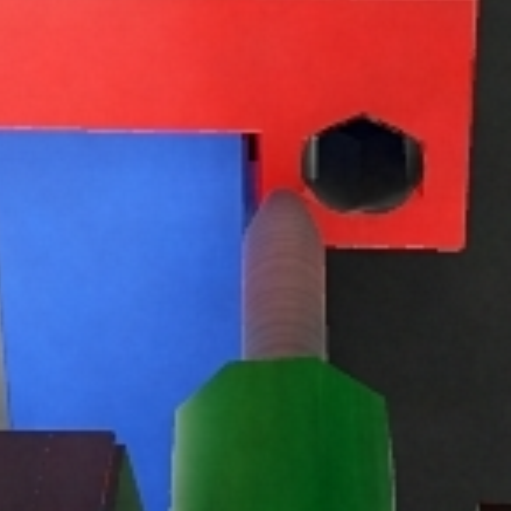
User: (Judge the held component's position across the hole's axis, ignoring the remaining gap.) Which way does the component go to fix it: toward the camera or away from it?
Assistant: Toward the camera, 3 mm.
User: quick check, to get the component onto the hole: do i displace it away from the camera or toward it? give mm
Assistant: toward the camera, 3 mm
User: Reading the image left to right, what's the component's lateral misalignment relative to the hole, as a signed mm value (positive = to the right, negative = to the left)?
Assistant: -6 mm
